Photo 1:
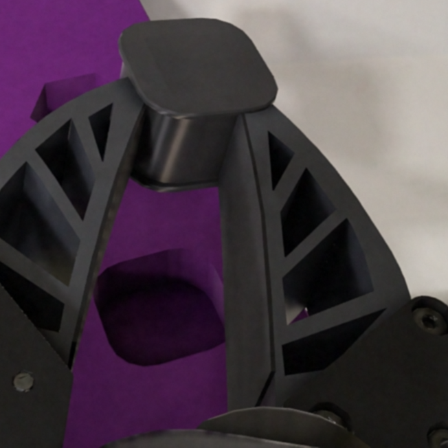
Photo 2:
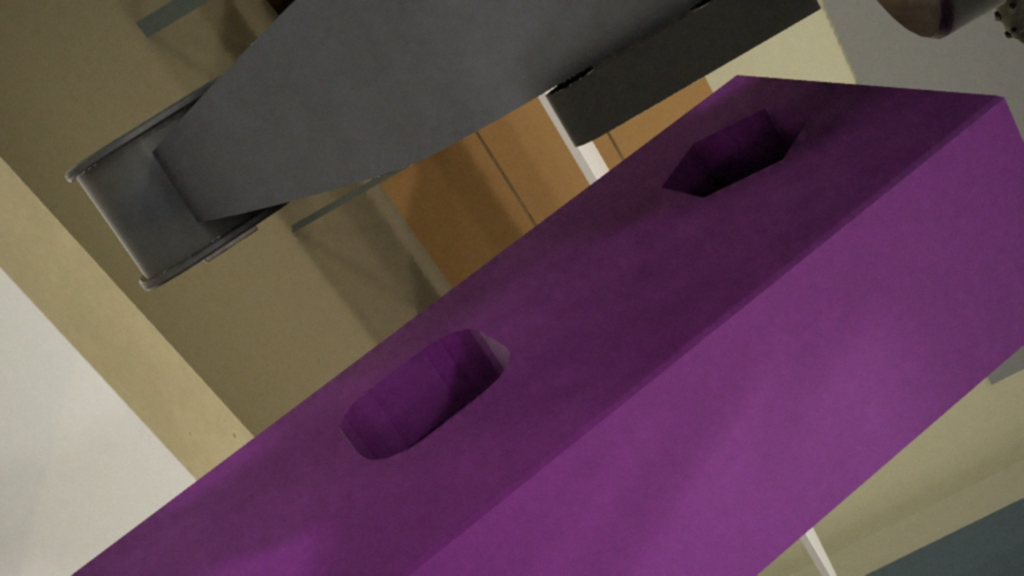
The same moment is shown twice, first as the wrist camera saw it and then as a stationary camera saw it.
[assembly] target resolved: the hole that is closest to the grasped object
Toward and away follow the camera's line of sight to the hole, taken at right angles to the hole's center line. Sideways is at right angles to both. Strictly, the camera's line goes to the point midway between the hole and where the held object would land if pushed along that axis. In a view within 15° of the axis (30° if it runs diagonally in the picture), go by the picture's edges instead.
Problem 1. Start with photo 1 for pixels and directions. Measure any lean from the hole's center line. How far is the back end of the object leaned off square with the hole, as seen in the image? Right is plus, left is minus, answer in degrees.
10°
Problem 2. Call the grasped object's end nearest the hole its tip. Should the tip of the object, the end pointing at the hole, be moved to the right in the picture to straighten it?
Yes
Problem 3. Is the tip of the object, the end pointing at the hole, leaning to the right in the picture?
No
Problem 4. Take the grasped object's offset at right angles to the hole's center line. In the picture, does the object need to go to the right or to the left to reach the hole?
It needs to go to the left.
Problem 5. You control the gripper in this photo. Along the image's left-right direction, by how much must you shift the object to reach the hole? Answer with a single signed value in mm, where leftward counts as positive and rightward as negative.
+2.2 mm
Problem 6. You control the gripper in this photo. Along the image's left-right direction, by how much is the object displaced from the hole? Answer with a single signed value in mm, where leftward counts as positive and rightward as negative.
-2.2 mm
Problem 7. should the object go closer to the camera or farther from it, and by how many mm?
closer to the camera, 12.5 mm
